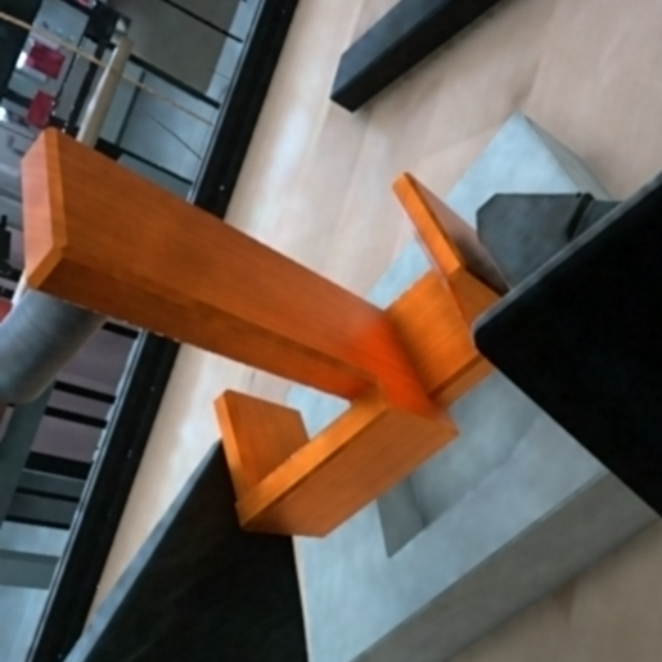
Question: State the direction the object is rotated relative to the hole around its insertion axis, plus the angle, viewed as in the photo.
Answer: counterclockwise, 1.6°

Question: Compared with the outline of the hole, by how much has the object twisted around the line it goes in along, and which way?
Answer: Anticlockwise, 1.6°.

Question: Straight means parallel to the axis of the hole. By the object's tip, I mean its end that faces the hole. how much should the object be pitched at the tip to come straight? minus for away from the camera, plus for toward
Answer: +16.6°

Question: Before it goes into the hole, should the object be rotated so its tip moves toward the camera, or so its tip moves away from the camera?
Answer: It should be rotated so its tip moves toward the camera.
